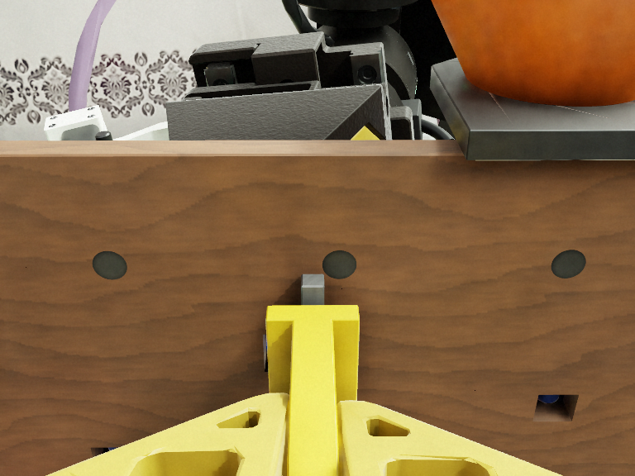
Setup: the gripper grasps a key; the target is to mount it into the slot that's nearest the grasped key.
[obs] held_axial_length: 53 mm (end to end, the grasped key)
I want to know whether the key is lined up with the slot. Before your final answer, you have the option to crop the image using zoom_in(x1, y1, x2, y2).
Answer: zoom_in(100, 80, 470, 450)
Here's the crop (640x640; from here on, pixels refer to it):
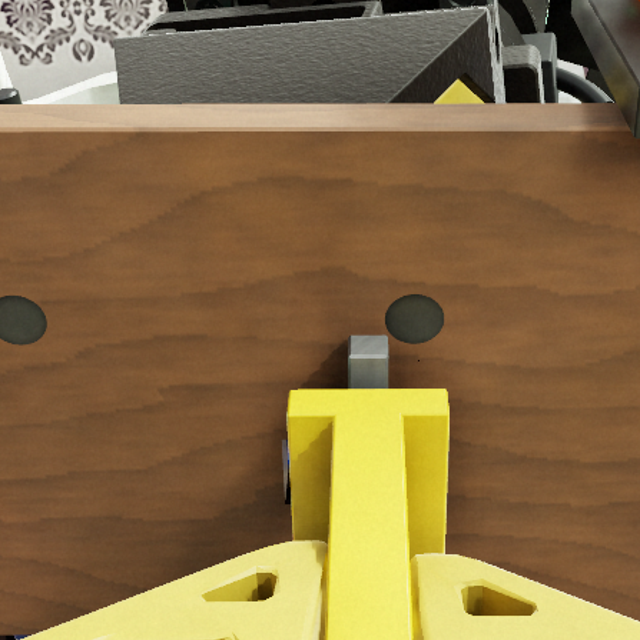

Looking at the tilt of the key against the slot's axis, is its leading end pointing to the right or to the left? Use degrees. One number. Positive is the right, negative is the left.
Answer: 0

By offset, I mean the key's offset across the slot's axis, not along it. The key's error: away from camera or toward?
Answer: Toward the camera.

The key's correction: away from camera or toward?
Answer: Away from the camera.

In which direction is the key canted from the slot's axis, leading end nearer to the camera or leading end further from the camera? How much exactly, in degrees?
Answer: further, 1°

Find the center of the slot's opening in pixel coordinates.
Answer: [365, 471]

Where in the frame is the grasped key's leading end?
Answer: [368, 397]

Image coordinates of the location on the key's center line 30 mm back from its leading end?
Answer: [369, 613]

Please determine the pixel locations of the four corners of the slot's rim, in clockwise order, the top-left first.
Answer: [282, 440], [448, 439], [446, 502], [285, 502]

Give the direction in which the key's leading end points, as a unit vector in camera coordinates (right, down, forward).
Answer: [-0.01, -0.50, 0.86]

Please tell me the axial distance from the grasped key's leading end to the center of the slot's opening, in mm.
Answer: 0.7 mm

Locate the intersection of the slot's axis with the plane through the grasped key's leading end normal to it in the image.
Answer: [365, 475]

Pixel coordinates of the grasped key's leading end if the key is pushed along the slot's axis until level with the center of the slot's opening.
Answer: [368, 393]

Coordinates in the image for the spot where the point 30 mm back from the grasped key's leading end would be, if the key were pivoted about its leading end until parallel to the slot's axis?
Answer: [368, 616]
